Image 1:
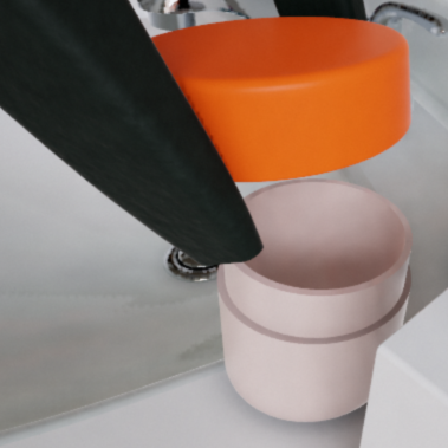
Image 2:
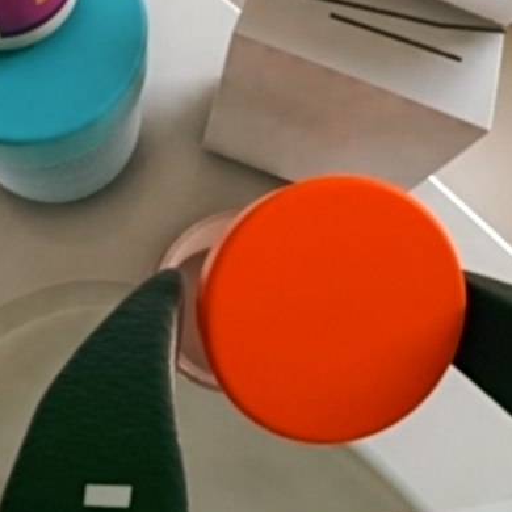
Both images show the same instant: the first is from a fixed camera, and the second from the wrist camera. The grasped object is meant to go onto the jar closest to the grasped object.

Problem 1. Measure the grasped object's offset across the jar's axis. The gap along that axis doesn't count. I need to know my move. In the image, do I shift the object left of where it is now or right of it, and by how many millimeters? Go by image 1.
Right of it, 9.5 mm
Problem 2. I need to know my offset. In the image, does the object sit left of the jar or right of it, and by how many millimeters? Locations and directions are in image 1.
Left of it, 9.5 mm
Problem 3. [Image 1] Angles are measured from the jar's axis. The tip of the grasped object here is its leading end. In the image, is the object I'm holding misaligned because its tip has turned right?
Yes
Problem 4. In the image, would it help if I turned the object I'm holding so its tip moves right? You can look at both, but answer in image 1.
No
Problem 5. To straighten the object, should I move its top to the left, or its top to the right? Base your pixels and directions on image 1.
Top to the right
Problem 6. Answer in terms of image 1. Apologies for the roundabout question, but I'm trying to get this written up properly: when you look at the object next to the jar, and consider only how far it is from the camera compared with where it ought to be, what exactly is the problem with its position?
It's too close to the camera
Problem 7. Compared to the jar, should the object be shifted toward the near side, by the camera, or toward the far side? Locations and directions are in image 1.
Toward the far side, 7.3 mm.
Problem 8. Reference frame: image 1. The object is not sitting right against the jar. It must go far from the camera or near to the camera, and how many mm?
Far from the camera, by 7.3 mm.
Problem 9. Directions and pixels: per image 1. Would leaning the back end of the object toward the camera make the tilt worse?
No
